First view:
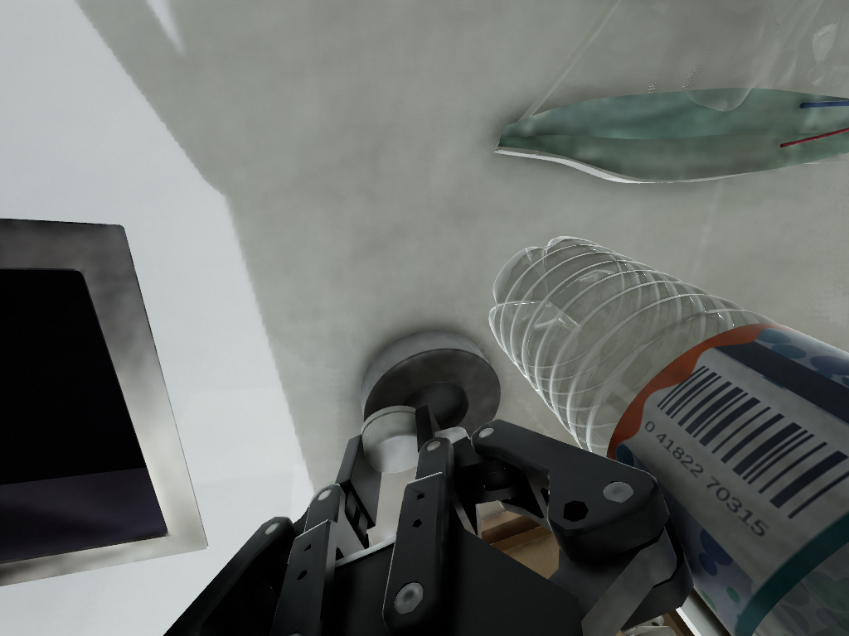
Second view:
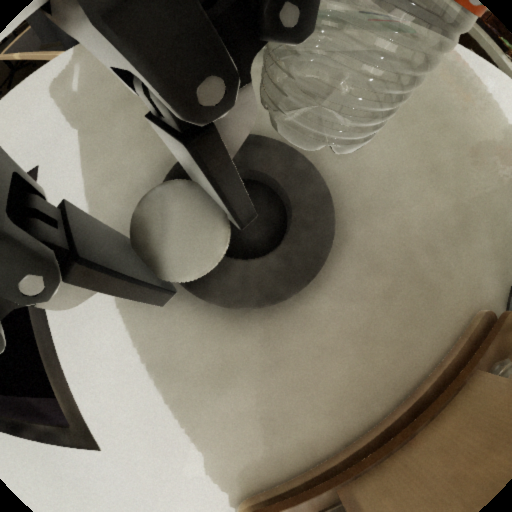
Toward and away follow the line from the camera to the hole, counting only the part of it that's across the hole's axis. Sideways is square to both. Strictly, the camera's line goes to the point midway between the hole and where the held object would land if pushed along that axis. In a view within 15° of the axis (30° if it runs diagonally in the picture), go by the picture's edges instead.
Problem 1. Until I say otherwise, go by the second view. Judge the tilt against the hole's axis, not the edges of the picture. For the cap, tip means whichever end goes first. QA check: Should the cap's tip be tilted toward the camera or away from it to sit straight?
The tip should be tilted 9° toward the camera.
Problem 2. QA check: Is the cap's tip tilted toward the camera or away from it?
The tip is tilted 9° away from the camera.
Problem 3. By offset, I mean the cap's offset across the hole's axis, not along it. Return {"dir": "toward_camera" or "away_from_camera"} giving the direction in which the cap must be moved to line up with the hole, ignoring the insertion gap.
{"dir": "away_from_camera"}
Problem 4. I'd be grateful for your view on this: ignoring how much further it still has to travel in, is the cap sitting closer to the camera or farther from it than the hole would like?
closer
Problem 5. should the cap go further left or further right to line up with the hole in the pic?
further right
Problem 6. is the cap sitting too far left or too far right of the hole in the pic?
too far left
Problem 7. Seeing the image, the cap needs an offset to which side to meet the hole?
The right
